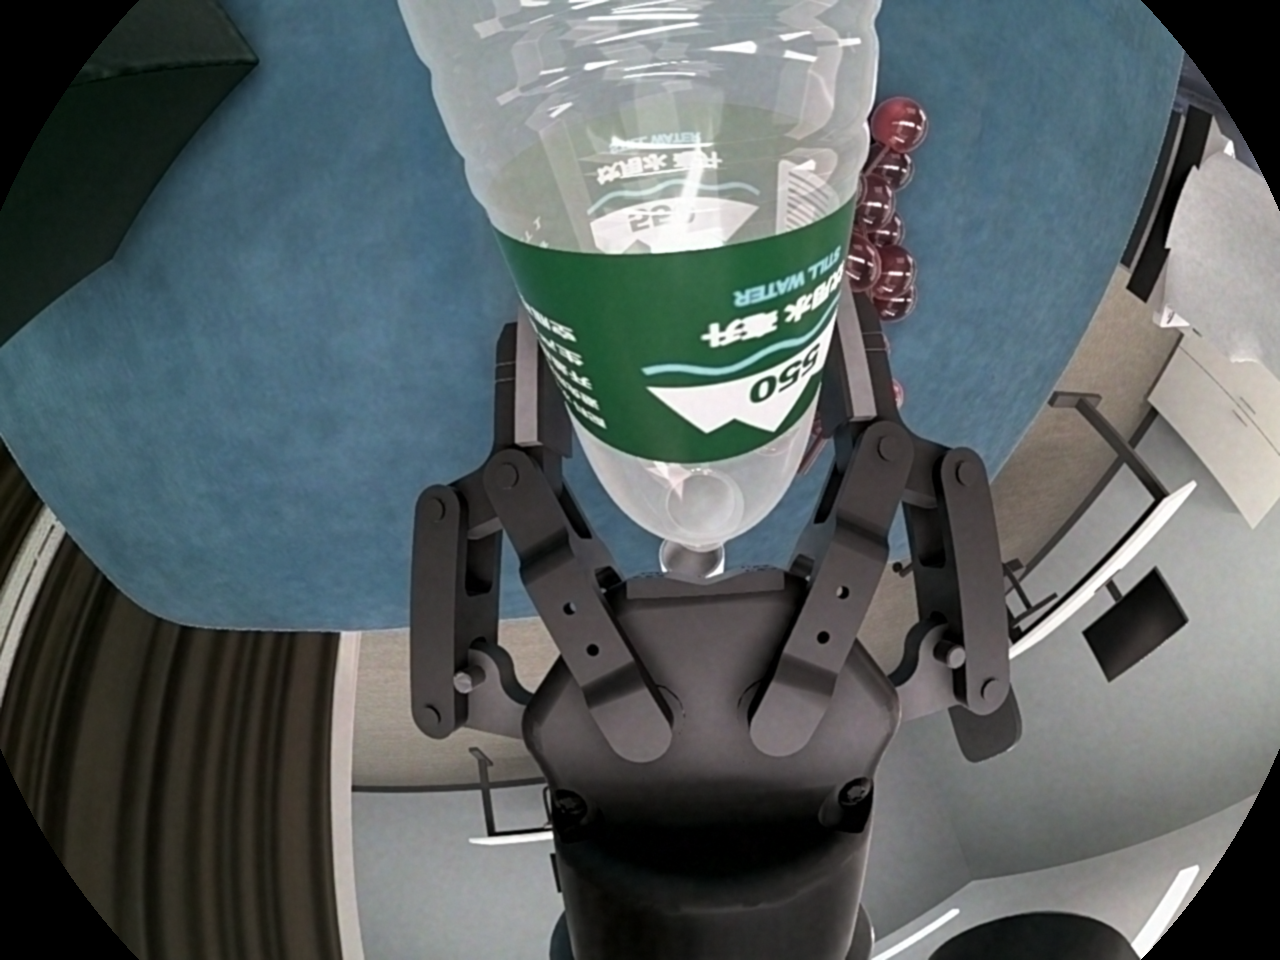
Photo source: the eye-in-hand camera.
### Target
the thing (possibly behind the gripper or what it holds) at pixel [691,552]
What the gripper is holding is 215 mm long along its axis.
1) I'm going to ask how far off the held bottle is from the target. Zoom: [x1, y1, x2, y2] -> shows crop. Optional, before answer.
[540, 320, 890, 670]
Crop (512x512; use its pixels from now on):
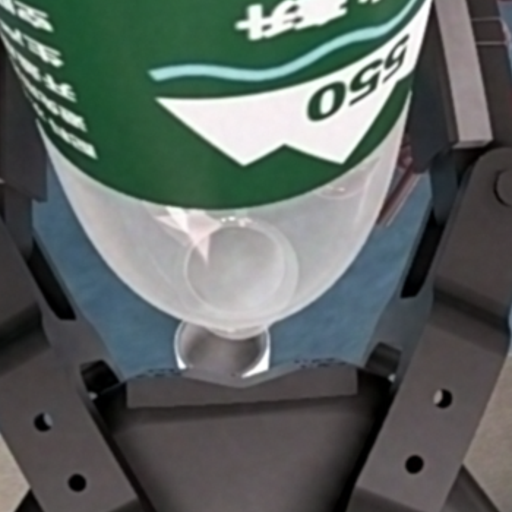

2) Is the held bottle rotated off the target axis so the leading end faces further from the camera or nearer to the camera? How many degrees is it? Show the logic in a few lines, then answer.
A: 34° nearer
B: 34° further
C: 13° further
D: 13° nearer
If it were straight, the held bottle would be seen about 36° from end-on
It's seen about 23° from end-on
Its back end leans 36 - 23 = 13° nearer to the camera, so its leading end points further from the camera
Answer: C

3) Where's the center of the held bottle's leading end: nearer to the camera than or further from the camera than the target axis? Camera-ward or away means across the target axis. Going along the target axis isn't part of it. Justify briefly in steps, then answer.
Leading end at (237, 296), target at (221, 340)
Gap along the axis ≈ 35.5 mm
Pushed straight in, it lands at (240, 359)
Its miss has a component of 20.5 px nearer to the camera
Scale that way ≈ 2.56 px/mm
Offset = 20.5 / 2.56 = 8.0 mm
Answer: nearer

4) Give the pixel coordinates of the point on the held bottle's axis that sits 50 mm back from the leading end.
(231, 207)

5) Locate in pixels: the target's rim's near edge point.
(224, 376)

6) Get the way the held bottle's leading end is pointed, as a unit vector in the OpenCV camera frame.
[0.14, 0.48, 0.87]

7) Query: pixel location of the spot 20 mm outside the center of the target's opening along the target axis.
(218, 306)
